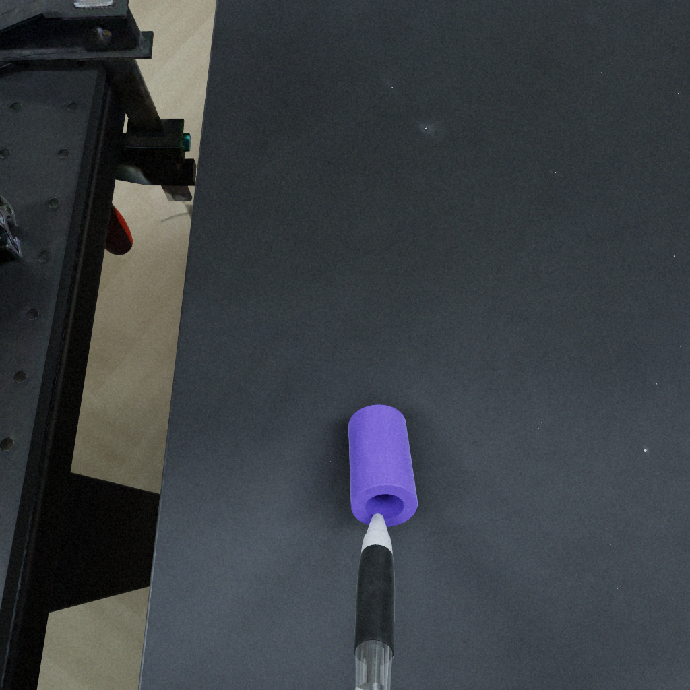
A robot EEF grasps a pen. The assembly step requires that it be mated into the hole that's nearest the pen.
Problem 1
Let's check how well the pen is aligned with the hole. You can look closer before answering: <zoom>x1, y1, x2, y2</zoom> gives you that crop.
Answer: <zoom>310, 470, 480, 640</zoom>
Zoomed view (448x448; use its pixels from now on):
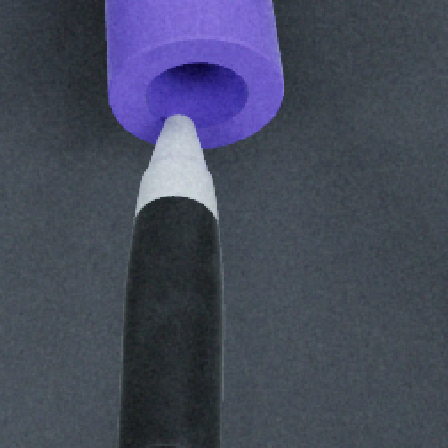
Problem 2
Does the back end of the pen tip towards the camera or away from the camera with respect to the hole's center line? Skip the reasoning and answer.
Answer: Towards
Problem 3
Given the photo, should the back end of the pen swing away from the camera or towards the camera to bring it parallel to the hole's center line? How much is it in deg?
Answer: Away, 12°
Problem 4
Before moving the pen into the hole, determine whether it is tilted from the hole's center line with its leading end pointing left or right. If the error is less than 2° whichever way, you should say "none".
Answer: Right
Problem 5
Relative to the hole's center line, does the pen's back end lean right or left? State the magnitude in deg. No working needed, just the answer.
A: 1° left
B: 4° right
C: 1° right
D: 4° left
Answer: D
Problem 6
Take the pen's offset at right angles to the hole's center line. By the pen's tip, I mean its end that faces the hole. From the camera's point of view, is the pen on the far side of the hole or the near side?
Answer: The far side
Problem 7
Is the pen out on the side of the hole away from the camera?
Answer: Yes
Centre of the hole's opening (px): [196, 96]
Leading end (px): [179, 124]
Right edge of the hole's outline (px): [248, 92]
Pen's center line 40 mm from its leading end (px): [171, 373]
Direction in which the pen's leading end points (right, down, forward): [0.07, -0.41, 0.91]
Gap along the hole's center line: 1.3 mm
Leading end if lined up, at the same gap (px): [197, 104]
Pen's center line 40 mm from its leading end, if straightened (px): [202, 420]
